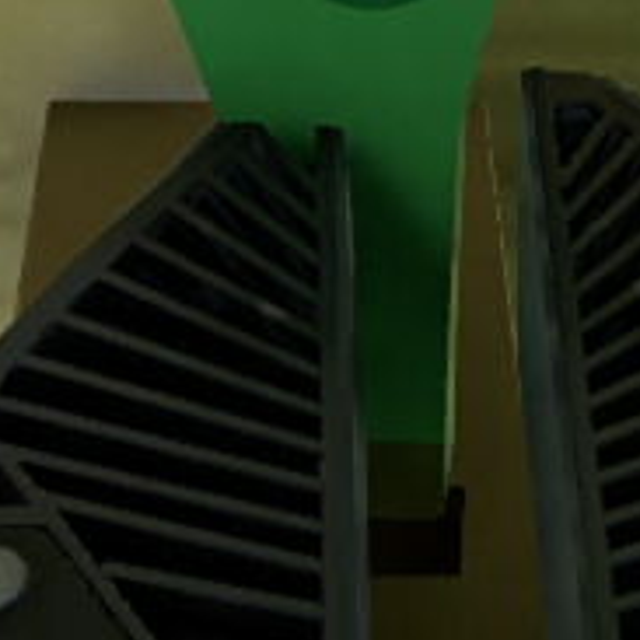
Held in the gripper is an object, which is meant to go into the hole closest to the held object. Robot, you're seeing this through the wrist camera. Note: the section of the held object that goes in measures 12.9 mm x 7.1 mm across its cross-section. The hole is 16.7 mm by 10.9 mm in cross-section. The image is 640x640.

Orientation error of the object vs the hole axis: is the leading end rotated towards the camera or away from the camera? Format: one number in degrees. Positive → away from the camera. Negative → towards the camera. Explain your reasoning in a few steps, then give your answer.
Leading end at [358, 489]
30 mm back along its center line: [356, 190]
If it were straight, that would be at [365, 148]
The difference has a component of 37.2 px towards the camera
At about 7.47 px/mm, that's 37.2 / 7.47 = 5.0 mm
Its tail end leans asin(5.0 / 30) = 10° that way, so its leading end points away from the camera
Final answer: 10

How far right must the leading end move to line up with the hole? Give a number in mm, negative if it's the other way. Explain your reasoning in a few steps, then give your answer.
Leading end at [358, 489], hole at [359, 529]
Gap along the axis ≈ 4.4 mm
Pushed straight in, it lands at [357, 535]
Its miss has a component of 2.4 px left
Scale that way ≈ 13.06 px/mm
Offset = 2.4 / 13.06 = 0.2 mm
Final answer: 0.2

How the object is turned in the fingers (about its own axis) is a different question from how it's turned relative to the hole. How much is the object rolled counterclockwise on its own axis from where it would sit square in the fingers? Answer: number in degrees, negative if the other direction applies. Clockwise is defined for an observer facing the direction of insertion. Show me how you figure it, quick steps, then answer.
Across its leading end, its midline runs from [279, 482] to [438, 496]
Square in the fingers, that would run from [278, 490] to [438, 488]
So it's rolled about 8° clockwise
Final answer: -8

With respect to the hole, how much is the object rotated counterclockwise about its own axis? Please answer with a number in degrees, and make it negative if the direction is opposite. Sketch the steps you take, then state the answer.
Across its leading end, its midline runs from [279, 482] to [438, 496]
Matched to the hole, that would run from [278, 490] to [438, 488]
So it's rolled about 8° clockwise
Final answer: -8

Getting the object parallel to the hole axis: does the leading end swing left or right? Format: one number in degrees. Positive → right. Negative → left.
-1
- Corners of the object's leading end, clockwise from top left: [285, 448], [442, 462], [433, 532], [271, 516]
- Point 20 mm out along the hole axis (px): [364, 313]
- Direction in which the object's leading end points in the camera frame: [0.03, 0.77, 0.64]
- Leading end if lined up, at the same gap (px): [360, 484]
